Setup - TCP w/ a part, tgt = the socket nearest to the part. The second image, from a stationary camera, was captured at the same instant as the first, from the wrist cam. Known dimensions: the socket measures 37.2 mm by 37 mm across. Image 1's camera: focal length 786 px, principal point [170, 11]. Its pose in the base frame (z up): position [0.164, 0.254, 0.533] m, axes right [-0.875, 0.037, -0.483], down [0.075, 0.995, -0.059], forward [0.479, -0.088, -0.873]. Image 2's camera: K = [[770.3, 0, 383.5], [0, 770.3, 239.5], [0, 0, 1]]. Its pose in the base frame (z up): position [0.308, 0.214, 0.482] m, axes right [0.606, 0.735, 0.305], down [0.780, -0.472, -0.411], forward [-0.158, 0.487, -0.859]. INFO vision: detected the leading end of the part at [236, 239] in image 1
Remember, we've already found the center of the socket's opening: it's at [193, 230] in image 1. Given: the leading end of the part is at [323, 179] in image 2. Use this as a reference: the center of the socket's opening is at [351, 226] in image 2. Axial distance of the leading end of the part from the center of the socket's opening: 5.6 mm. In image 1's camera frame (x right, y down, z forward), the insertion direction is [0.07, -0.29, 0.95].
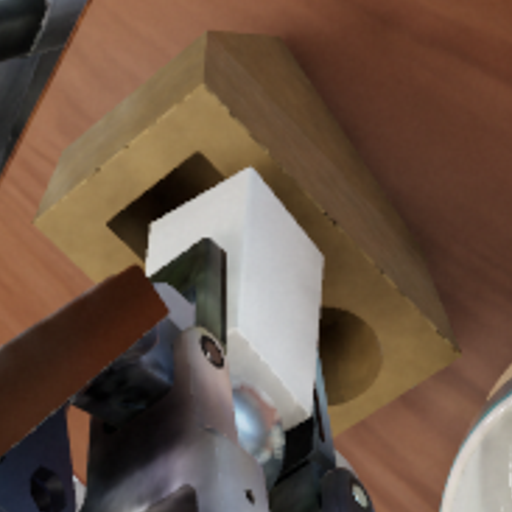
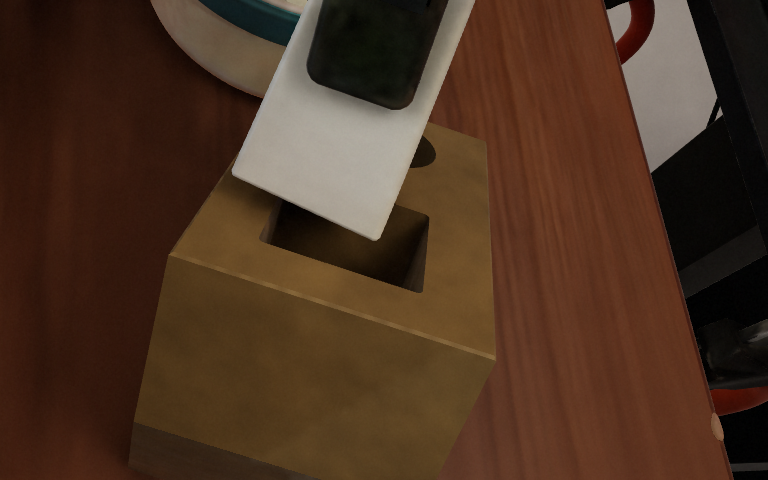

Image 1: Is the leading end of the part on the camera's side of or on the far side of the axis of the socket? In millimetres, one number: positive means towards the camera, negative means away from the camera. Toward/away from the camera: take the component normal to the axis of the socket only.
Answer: 1.3

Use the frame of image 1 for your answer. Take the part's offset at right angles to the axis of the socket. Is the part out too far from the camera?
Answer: No

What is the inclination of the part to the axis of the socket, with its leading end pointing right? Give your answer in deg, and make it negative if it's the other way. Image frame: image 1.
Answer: 3

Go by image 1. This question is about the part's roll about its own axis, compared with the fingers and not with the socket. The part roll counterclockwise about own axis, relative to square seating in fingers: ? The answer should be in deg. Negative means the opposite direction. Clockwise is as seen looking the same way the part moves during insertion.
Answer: -5

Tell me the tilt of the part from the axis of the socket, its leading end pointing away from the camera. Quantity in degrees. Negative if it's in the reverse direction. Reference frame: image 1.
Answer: -3

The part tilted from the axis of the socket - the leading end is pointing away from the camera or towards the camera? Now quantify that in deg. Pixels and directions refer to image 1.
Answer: Towards, 3°

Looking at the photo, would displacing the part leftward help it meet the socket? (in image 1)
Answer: Yes

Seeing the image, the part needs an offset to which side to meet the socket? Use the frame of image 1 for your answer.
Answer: The left

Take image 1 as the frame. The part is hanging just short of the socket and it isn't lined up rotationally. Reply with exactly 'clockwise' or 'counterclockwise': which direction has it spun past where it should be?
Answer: clockwise

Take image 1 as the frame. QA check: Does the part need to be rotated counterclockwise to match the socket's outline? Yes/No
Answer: Yes
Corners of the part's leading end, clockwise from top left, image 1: [149, 222], [251, 163], [325, 256], [222, 309]
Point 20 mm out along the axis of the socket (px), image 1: [190, 271]
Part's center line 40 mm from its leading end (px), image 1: [228, 342]
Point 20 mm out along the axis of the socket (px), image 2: [377, 152]
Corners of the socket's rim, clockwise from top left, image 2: [291, 169], [430, 215], [422, 294], [256, 240]
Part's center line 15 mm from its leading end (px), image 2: [345, 125]
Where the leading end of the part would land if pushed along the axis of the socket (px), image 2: [316, 199]
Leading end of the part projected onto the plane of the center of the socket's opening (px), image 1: [236, 228]

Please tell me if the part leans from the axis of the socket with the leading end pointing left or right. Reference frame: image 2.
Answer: Left

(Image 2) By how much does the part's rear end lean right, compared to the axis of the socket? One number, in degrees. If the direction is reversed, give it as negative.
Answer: 4

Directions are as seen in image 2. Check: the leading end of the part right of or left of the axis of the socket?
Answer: Left

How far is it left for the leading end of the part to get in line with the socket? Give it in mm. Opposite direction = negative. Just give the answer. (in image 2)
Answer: -9.9
